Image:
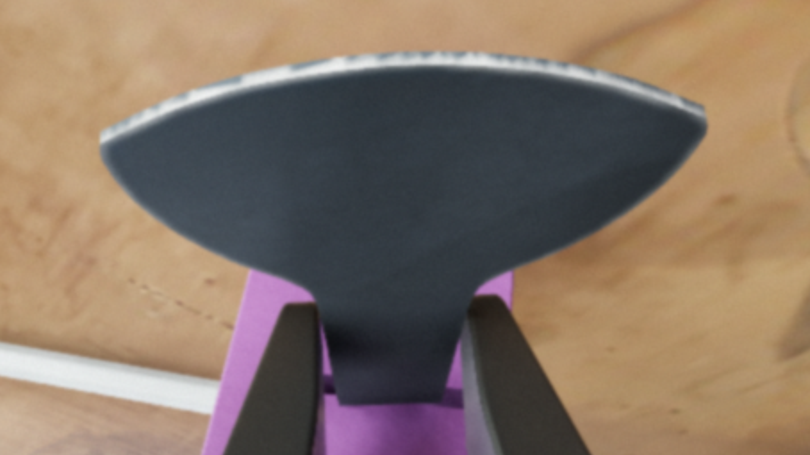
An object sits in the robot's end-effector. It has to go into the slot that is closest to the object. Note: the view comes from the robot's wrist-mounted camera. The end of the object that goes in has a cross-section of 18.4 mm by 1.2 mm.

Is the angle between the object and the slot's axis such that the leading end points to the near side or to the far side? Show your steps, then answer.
If it were straight, the object would be seen about 32° from end-on
It's seen about 19° from end-on
Its back end leans 32 - 19 = 13° to the near side, so its leading end points to the far side
Final answer: Far side

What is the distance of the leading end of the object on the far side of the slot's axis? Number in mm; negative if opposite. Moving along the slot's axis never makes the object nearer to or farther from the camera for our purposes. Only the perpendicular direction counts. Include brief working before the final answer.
Leading end at [389, 400], slot at [392, 391]
Gap along the axis ≈ 0.2 mm
Pushed straight in, it lands at [389, 401]
Its miss has a component of 9.8 px to the near side
Scale that way ≈ 6.33 px/mm
Offset = 9.8 / 6.33 = 1.5 mm
Final answer: -1.5

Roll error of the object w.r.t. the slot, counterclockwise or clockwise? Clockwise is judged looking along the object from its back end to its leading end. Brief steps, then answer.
Across its leading end, its midline runs from [338, 401] to [441, 398]
Matched to the slot, that would run from [339, 394] to [441, 407]
So it's rolled about 9° counterclockwise
Final answer: Counterclockwise

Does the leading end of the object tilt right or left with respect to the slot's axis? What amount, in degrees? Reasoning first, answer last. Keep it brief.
Leading end at [389, 400]
50 mm back along its center line: [396, 217]
If it were straight, that would be at [388, 128]
The difference has a component of 7.6 px right
At about 10.64 px/mm, that's 7.6 / 10.64 = 0.7 mm
Its back end leans asin(0.7 / 50) = 1° that way, so its leading end points left
Final answer: Left, 1 degree

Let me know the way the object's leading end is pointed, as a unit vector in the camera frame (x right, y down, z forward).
[0.05, 0.46, 0.89]

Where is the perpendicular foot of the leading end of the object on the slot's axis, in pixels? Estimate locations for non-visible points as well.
[392, 390]
